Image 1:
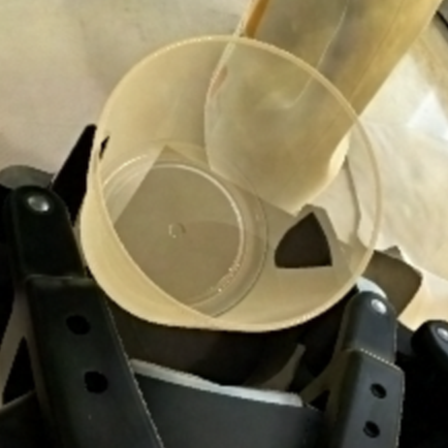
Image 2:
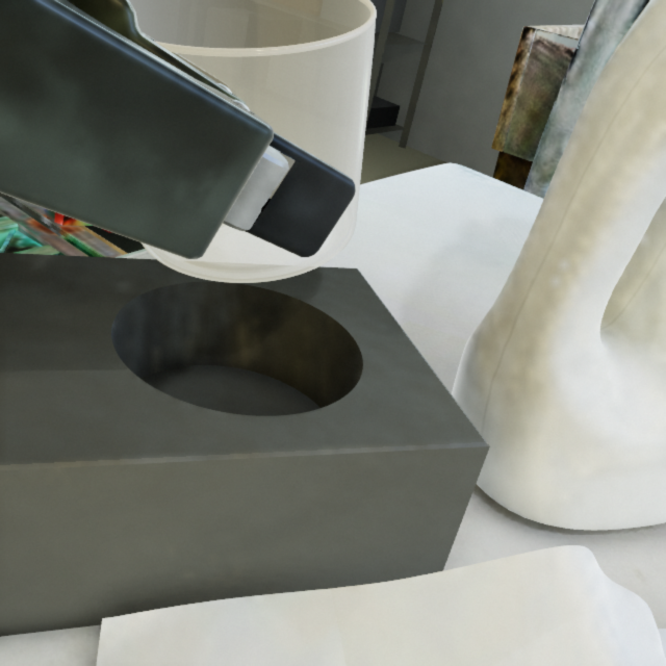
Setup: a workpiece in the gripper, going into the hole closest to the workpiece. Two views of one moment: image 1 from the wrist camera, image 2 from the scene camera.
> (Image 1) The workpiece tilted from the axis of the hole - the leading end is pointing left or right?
Right

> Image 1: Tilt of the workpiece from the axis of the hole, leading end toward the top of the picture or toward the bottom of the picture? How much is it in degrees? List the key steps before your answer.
Leading end at [175, 231]
50 mm back along its center line: [237, 182]
If it were straight, that would be at [241, 140]
The difference has a component of 40.2 px toward the bottom of the picture
At about 3.67 px/mm, that's 40.2 / 3.67 = 11.0 mm
Its rear end leans asin(11.0 / 50) = 13° that way, so its leading end points toward the top of the picture
Answer: 13 degrees up

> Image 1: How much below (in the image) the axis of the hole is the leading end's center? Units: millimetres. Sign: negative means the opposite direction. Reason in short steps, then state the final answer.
Leading end at [175, 231], hole at [221, 303]
Gap along the axis ≈ 19.1 mm
Pushed straight in, it lands at [158, 253]
Its miss has a component of 44.7 px toward the top of the picture
Scale that way ≈ 2.64 px/mm
Offset = 44.7 / 2.64 = 16.9 mm
Answer: -16.9
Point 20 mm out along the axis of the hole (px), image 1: [246, 284]
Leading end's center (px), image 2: [247, 229]
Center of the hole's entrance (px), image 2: [240, 340]
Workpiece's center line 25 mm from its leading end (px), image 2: [243, 145]
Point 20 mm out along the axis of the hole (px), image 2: [252, 272]
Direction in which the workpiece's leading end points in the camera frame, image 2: [-0.03, 0.80, 0.60]
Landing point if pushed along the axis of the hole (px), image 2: [237, 290]
